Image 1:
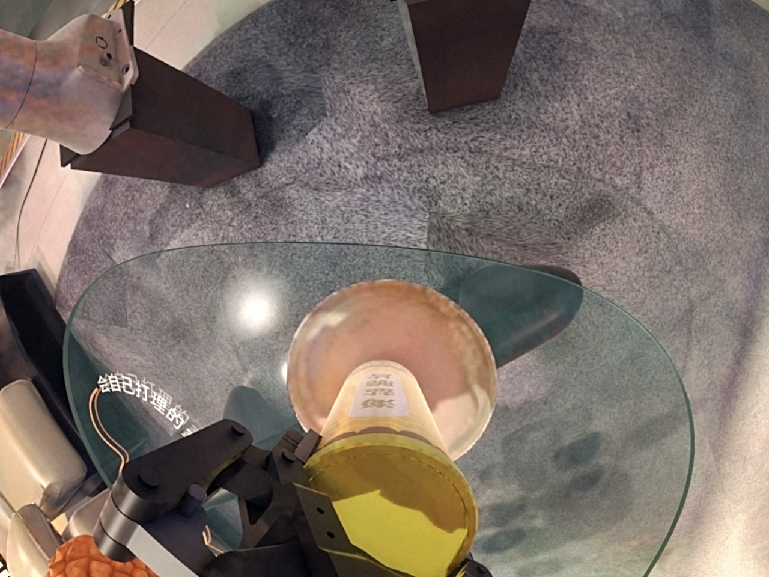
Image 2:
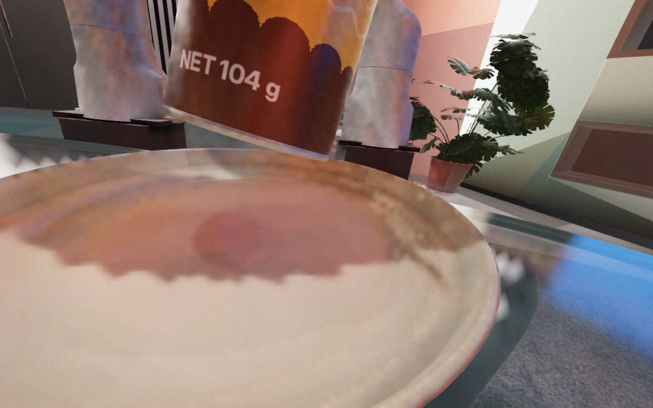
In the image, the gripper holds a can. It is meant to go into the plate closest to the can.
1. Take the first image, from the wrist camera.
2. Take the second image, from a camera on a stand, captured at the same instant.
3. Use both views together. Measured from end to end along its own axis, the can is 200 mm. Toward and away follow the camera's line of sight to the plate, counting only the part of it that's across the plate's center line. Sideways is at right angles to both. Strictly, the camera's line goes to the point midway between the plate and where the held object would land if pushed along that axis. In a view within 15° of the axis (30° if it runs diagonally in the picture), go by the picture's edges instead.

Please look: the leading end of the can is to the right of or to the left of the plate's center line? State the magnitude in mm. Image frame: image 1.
Left, 1.6 mm

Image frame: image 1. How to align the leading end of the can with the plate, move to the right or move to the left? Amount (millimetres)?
Right, 1.6 mm

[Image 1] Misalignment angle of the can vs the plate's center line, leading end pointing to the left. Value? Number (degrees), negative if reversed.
5

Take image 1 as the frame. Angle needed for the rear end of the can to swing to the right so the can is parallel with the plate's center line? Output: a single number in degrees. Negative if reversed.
-5

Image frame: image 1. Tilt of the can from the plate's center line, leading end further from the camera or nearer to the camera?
Further

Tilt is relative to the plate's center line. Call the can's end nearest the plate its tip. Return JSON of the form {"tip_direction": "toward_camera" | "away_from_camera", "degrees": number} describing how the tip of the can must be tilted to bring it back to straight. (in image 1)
{"tip_direction": "toward_camera", "degrees": 13}

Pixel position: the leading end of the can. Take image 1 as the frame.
(380, 399)

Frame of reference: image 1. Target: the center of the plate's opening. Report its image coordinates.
(387, 388)

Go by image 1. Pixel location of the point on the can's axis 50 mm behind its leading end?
(380, 415)

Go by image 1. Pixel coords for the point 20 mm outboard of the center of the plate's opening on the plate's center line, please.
(383, 397)

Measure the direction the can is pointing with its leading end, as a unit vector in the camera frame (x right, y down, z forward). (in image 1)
[-0.01, 0.04, 1.00]

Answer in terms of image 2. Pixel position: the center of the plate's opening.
(258, 188)

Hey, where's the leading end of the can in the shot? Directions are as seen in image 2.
(254, 138)

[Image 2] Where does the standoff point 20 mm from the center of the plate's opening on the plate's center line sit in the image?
(258, 146)

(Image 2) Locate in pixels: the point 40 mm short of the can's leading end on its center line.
(277, 39)

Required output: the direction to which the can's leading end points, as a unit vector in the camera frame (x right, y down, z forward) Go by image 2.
[-0.30, 0.93, 0.22]

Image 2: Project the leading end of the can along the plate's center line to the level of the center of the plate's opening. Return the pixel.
(254, 188)

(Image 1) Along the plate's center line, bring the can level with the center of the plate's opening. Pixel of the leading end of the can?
(385, 388)

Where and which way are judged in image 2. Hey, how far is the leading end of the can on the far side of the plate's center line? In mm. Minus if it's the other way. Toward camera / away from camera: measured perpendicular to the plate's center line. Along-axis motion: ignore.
0.6
